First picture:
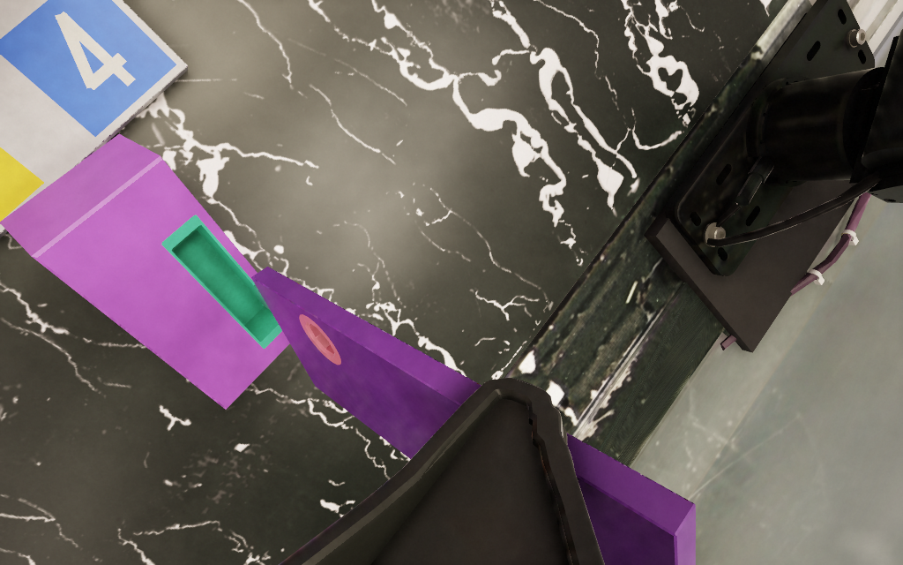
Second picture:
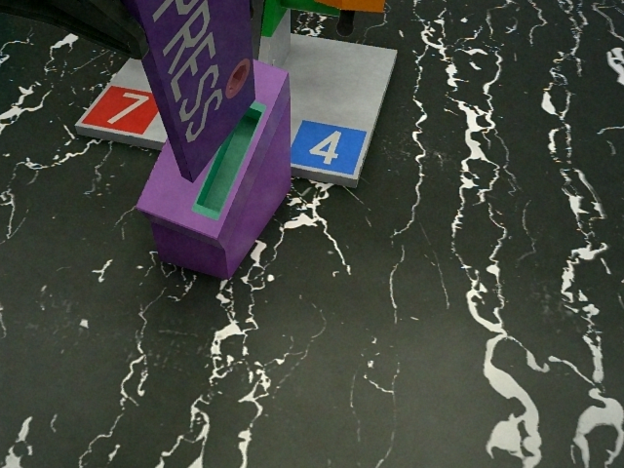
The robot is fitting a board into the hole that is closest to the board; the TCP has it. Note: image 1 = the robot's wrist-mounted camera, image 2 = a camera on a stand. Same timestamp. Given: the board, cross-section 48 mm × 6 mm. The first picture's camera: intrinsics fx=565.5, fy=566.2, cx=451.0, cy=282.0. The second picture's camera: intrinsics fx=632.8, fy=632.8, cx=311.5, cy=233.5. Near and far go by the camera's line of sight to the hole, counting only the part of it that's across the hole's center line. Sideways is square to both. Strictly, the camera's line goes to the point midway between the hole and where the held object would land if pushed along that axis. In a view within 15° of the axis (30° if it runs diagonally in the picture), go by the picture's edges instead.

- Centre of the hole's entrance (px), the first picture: (233, 288)
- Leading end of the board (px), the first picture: (293, 330)
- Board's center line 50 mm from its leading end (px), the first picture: (389, 395)
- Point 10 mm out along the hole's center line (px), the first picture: (248, 299)
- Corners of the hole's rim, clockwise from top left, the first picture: (170, 249), (200, 224), (283, 319), (260, 342)
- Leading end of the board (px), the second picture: (219, 136)
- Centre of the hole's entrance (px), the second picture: (229, 157)
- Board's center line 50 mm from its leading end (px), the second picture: (207, 69)
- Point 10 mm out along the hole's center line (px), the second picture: (227, 150)
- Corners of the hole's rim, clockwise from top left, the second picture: (239, 103), (262, 112), (219, 212), (196, 203)
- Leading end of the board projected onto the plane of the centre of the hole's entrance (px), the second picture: (229, 160)
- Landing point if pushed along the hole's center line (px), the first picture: (237, 290)

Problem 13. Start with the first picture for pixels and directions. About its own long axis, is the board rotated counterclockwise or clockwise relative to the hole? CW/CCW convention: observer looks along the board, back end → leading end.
Clockwise

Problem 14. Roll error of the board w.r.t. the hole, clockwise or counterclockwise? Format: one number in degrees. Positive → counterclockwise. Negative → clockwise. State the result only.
-10.2

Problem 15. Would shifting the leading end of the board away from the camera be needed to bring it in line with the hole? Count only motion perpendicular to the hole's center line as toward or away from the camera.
No

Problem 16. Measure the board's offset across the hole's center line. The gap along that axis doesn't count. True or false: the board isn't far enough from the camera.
False

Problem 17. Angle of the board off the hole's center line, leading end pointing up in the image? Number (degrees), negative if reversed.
-0.9

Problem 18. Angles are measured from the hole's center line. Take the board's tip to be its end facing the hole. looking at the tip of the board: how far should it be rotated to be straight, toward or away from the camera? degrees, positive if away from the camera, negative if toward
-8.4°

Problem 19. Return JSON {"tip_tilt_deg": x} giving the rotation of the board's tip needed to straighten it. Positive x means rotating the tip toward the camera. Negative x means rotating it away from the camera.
{"tip_tilt_deg": 8.4}
